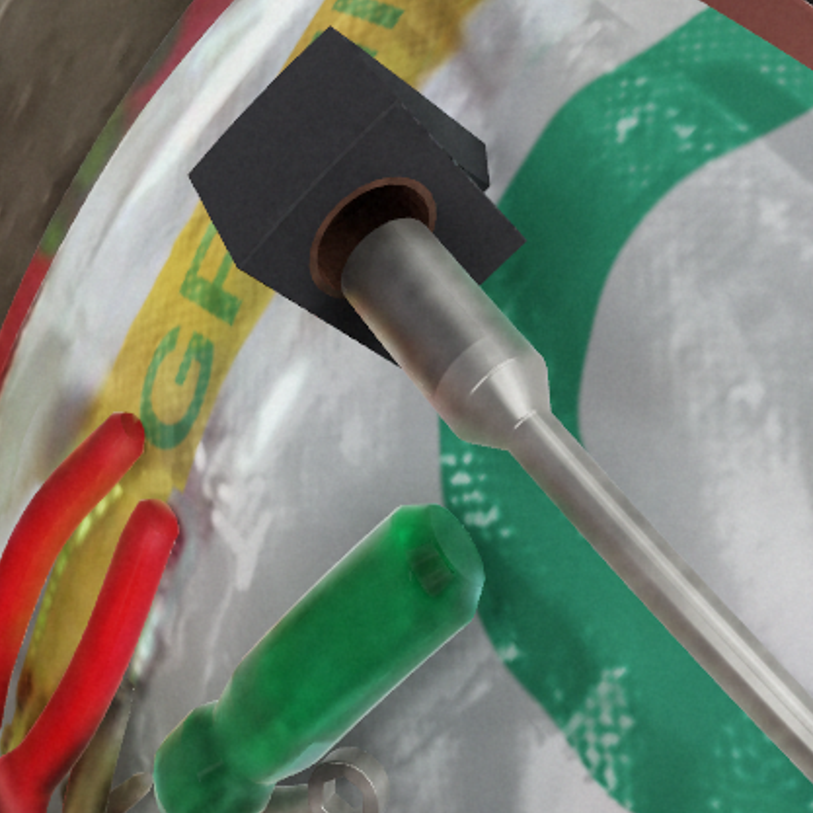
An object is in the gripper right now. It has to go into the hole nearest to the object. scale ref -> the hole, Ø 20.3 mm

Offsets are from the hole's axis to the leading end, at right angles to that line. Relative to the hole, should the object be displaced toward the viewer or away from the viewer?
Toward the viewer

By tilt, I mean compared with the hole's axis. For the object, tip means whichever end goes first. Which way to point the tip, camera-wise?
Away from the camera.
